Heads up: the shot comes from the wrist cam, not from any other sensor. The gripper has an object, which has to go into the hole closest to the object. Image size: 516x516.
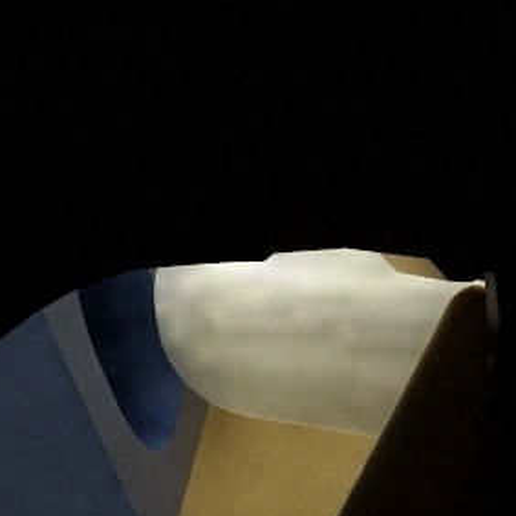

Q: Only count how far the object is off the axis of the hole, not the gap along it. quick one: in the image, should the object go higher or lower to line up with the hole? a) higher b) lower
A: b
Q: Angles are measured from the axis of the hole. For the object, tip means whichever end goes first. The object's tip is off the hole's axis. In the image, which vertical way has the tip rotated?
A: Up
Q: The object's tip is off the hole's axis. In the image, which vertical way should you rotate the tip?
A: Down
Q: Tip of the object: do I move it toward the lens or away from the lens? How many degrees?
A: Toward the lens, 2°
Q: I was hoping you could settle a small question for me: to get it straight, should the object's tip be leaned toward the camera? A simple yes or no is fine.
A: Yes
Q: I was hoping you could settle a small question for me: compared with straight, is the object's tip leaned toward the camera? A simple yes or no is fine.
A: No
